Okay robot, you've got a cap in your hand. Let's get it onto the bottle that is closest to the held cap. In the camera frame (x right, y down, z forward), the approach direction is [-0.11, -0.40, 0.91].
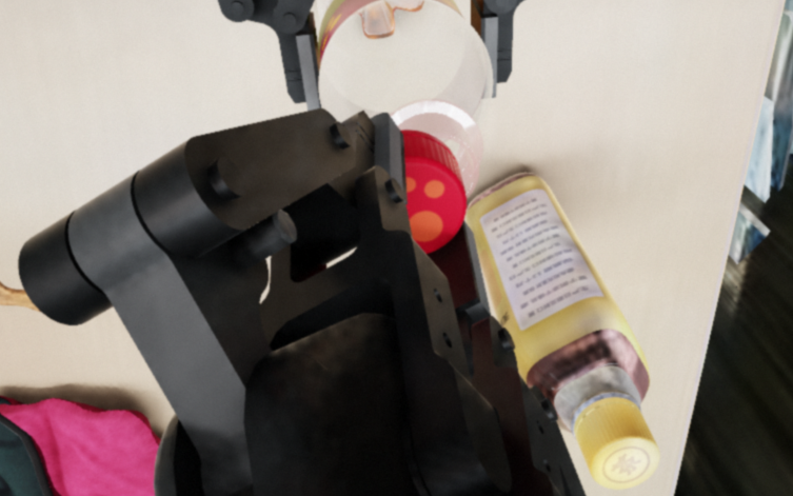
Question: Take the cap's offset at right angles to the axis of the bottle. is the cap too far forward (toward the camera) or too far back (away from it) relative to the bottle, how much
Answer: too far forward, 4.7 mm
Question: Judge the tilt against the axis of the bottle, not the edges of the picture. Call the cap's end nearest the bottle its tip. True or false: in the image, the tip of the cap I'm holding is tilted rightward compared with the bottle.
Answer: True
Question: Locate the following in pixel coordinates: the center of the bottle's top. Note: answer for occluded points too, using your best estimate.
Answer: x=435, y=174
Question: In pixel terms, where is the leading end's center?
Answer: x=405, y=180
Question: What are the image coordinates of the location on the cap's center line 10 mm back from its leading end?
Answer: x=407, y=198
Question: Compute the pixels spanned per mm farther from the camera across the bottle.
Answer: 3.2
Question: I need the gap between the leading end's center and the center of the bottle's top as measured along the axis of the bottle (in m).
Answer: 0.0076
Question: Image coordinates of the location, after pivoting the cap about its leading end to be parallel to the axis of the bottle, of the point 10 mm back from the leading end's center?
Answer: x=408, y=198
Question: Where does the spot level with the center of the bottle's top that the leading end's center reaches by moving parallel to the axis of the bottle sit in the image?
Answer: x=402, y=167
